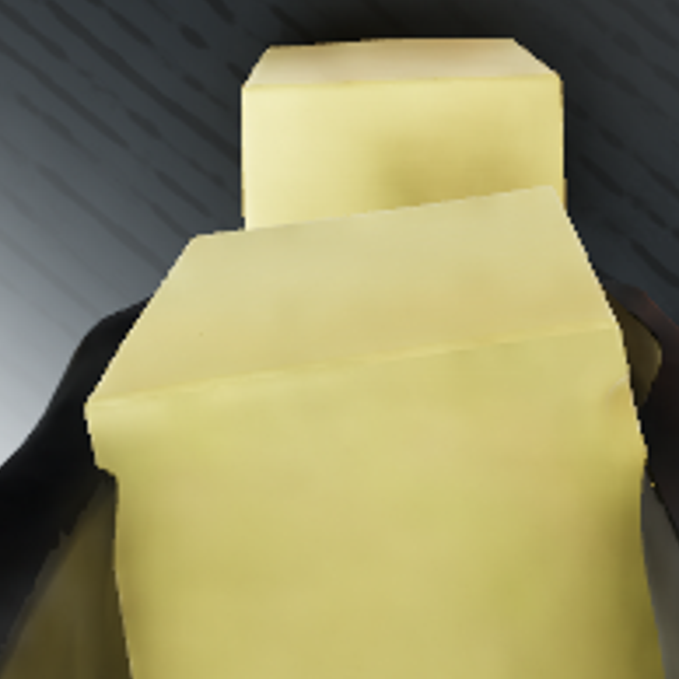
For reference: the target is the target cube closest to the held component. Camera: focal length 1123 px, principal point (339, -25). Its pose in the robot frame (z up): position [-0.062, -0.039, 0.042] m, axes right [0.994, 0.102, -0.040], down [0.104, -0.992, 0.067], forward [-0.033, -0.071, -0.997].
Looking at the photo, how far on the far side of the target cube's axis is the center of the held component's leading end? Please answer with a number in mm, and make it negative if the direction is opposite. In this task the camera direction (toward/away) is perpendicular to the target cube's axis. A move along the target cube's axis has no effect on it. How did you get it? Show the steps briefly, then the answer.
Leading end at (403, 385), target cube at (404, 239)
Gap along the axis ≈ 16.9 mm
Pushed straight on, it lands at (401, 316)
Its miss has a component of 77.2 px away from the camera
Scale that way ≈ 9.23 px/mm
Offset = 77.2 / 9.23 = 8.4 mm
Answer: 8.4
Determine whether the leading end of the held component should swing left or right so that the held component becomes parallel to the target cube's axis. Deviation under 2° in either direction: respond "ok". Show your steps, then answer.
Leading end at (403, 385)
30 mm back along its center line: (401, 585)
If it were straight, that would be at (411, 584)
The difference has a component of 10.2 px left
At about 15.41 px/mm, that's 10.2 / 15.41 = 0.7 mm
Its back end leans asin(0.7 / 30) = 1° that way, so its leading end points right
Answer: ok
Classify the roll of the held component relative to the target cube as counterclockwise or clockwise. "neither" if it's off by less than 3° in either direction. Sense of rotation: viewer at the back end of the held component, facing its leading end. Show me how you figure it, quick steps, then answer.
Across its leading end, its midline runs from (221, 409) to (590, 359)
Matched to the target cube, that would run from (218, 386) to (592, 384)
So it's rolled about 8° counterclockwise
Answer: Counterclockwise
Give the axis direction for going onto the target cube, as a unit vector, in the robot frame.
[0.00, 0.00, -1.00]
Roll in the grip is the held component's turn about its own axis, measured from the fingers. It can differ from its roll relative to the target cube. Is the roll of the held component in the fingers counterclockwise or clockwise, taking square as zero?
Counterclockwise
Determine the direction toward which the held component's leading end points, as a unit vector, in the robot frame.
[0.02, 0.01, -1.00]
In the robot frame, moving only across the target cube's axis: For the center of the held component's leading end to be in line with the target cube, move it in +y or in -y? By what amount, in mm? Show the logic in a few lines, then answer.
Move right ≈ 0.8 mm, along [0.99, 0.15, 0.00]
Move away from the camera ≈ -8.4 mm, along [0.15, -0.99, 0.00]
y: 0.8 × 0.15 + -8.4 × -0.99 = 8.4 mm
Answer: +y, 8.4 mm
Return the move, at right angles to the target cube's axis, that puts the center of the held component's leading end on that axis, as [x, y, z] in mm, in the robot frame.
[-0.5, 8.4, 0.0]
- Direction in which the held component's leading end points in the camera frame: [0.06, -0.07, 1.00]
